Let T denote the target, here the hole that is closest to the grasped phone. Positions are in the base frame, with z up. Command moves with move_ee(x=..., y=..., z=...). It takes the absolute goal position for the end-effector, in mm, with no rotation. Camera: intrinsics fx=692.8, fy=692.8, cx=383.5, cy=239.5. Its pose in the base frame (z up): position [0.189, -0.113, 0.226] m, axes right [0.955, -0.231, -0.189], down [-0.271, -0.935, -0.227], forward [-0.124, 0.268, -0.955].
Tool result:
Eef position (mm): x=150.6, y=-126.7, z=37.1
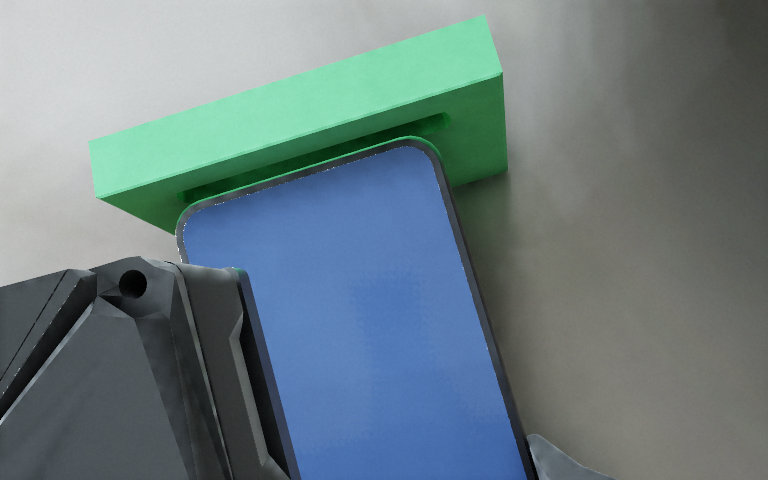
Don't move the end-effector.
move_ee(x=150.6, y=-126.7, z=37.1)

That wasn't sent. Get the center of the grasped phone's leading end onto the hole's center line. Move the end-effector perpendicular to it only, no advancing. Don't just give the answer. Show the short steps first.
Now at x=150.6, y=-126.7, z=37.1
Move by x=3.7, y=0.0, z=-0.6
x: 150.6 + 3.7 = 154.3
y: -126.7 + 0.0 = -126.7
z: 37.1 - 0.6 = 36.5
Answer: move_ee(x=154.3, y=-126.7, z=36.5)
